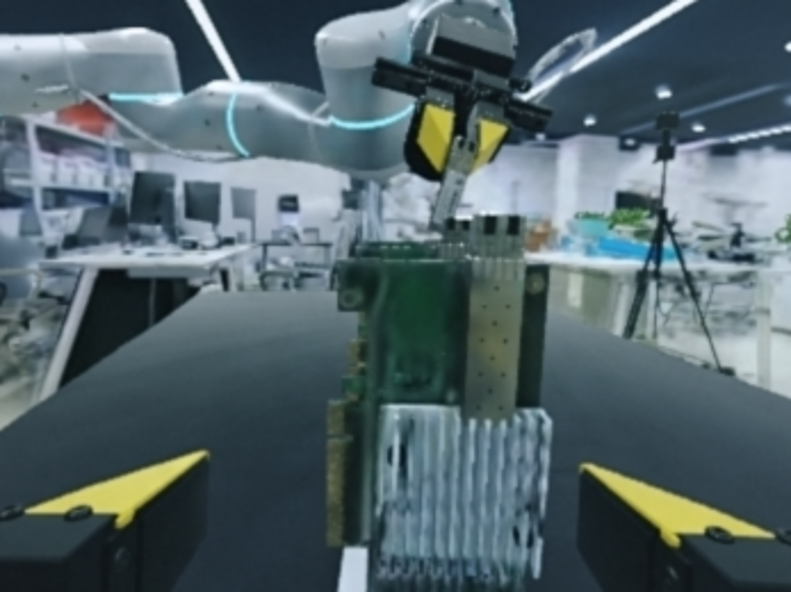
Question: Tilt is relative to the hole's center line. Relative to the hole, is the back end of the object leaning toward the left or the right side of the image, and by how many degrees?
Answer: Toward the right side, 16 degrees
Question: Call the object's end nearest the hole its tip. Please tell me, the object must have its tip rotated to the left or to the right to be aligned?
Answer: To the right.
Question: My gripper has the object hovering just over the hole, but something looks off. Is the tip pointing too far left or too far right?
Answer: Too far left.
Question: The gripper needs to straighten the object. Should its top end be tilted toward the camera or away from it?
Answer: away
